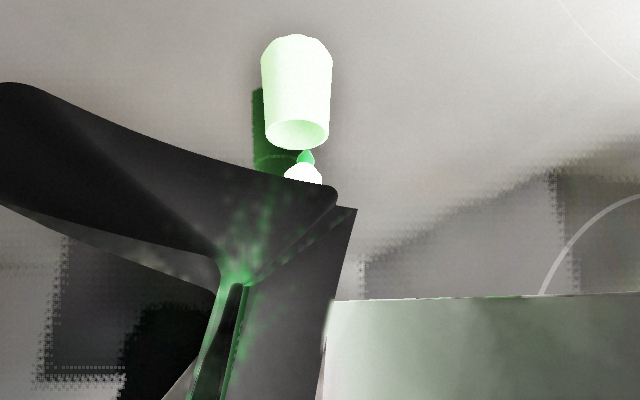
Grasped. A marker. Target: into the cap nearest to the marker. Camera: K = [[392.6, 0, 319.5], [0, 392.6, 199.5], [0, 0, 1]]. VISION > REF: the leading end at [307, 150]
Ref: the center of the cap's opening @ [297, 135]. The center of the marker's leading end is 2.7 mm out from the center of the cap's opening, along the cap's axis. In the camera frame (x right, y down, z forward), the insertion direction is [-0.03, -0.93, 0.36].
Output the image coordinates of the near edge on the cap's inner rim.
[296, 119]
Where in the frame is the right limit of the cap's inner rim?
[325, 134]
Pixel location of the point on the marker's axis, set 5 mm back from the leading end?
[304, 165]
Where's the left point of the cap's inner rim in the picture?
[268, 135]
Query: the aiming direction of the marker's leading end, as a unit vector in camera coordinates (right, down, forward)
[0.09, -0.81, 0.58]
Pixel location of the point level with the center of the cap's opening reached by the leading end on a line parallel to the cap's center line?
[306, 141]
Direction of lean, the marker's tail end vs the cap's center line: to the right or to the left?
left
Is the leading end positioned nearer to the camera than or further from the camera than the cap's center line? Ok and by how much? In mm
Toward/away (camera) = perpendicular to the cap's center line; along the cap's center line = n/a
further, 3.2 mm
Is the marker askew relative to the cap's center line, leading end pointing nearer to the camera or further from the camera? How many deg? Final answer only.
further, 14°
